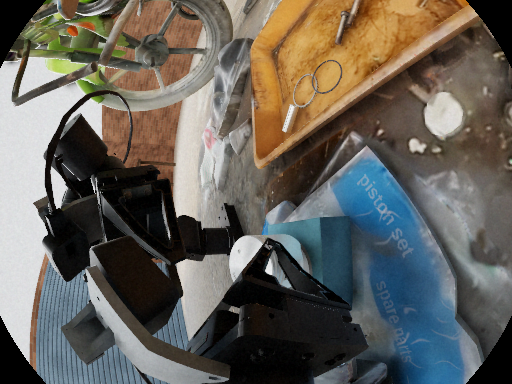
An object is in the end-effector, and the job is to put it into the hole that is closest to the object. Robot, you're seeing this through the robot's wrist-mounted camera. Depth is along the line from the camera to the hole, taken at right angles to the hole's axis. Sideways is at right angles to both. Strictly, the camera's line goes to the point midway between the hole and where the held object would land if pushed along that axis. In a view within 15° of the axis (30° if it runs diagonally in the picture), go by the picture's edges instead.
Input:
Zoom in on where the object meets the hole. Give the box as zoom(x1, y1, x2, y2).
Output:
zoom(230, 200, 370, 340)
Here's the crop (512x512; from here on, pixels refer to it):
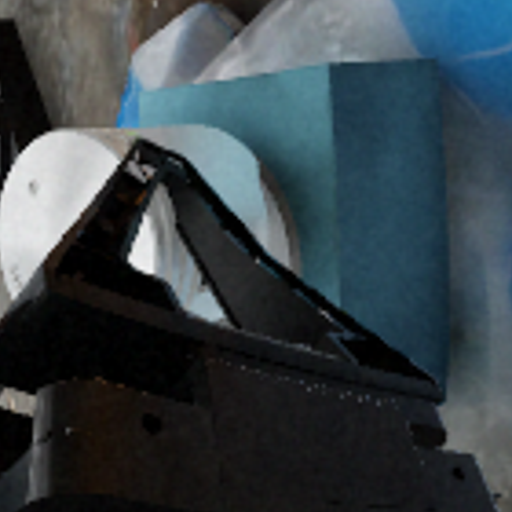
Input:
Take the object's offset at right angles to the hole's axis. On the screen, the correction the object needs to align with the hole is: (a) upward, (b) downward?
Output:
(b) downward
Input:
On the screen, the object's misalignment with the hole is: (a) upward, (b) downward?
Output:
(a) upward
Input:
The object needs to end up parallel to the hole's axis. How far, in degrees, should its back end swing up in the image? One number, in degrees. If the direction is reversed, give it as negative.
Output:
2.0
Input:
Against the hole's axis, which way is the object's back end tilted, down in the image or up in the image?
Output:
Down
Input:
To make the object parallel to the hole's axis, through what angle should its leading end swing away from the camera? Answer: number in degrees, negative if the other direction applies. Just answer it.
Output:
-16.9
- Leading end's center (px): (194, 223)
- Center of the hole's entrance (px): (222, 252)
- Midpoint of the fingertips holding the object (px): (99, 234)
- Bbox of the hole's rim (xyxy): [168, 153, 289, 349]
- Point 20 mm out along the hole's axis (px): (162, 264)
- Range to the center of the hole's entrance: 20.7 cm
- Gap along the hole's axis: 10.3 mm
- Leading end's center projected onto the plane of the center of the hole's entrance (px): (225, 218)
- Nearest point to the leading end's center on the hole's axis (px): (192, 258)
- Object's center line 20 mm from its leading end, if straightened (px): (130, 233)
